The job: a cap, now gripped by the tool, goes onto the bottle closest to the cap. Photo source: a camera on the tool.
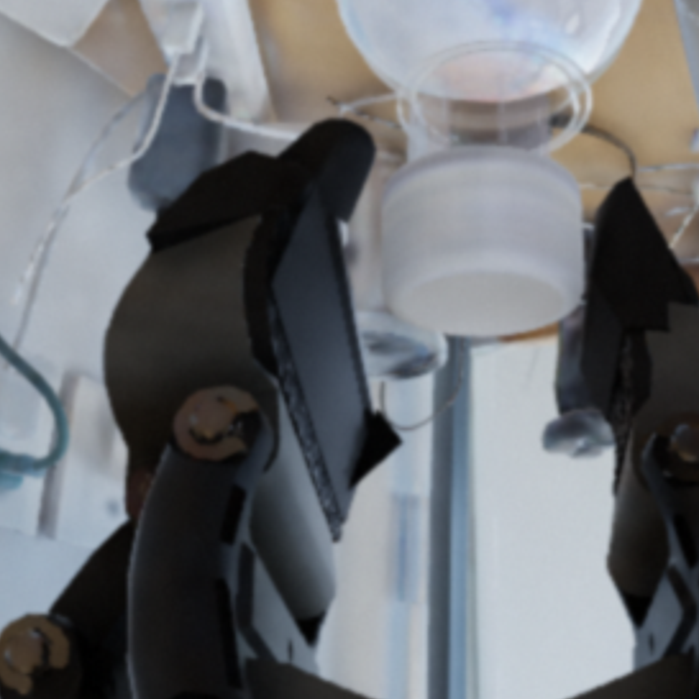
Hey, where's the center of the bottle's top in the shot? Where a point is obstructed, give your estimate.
[481, 181]

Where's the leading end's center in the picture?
[481, 198]

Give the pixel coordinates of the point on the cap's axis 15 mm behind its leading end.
[482, 289]

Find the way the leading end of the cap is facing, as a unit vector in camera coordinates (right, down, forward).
[-0.03, -0.87, 0.49]

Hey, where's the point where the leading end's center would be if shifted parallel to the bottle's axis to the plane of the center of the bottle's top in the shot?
[481, 157]

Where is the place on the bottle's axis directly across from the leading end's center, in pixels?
[481, 221]

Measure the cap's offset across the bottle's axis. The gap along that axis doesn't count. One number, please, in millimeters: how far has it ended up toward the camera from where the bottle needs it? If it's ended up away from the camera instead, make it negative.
+7.1 mm

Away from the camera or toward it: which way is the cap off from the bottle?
toward

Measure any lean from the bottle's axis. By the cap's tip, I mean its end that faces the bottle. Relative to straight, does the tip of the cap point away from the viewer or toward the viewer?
toward
